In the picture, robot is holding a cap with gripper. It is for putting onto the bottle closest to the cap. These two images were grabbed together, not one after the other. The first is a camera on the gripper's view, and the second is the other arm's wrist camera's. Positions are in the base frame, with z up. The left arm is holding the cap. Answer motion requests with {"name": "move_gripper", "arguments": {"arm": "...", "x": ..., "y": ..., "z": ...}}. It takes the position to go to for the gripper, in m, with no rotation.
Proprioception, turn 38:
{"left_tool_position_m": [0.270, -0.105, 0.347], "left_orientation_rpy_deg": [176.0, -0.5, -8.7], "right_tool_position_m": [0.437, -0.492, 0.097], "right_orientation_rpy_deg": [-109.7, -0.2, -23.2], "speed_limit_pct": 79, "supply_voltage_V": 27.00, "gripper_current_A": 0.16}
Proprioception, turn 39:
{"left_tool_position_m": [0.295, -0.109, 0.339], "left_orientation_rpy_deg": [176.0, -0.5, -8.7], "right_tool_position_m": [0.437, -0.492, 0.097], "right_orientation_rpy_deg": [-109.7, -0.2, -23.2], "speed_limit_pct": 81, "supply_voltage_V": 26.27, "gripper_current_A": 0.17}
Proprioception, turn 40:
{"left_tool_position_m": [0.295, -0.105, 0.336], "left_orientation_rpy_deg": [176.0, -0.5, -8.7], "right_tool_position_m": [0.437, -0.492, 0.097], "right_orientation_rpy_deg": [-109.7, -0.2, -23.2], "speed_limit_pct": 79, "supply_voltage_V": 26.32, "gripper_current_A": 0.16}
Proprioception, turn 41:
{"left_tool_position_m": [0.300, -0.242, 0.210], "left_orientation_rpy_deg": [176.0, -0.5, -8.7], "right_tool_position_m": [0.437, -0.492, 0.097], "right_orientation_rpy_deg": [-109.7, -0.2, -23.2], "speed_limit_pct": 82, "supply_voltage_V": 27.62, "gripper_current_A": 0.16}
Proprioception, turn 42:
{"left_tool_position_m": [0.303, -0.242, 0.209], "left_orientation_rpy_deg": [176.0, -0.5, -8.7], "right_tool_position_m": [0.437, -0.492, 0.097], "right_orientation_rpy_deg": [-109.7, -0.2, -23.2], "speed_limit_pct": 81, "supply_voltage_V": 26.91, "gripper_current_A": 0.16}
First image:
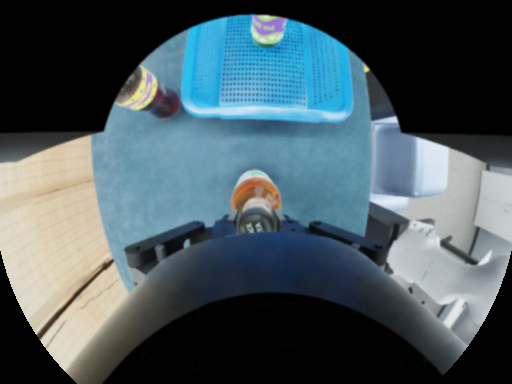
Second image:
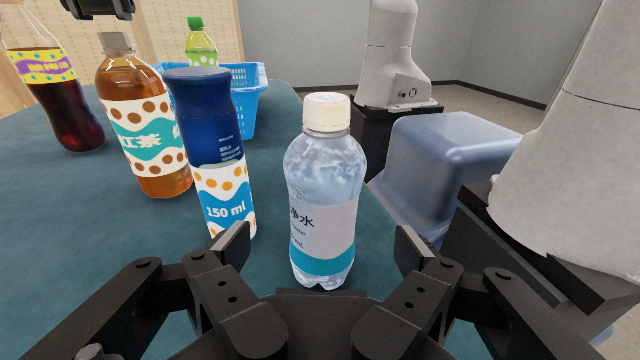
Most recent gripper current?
0.16 A
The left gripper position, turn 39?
[0.295, -0.109, 0.339]
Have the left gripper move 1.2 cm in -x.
{"name": "move_gripper", "arguments": {"arm": "left", "x": 0.291, "y": -0.242, "z": 0.209}}
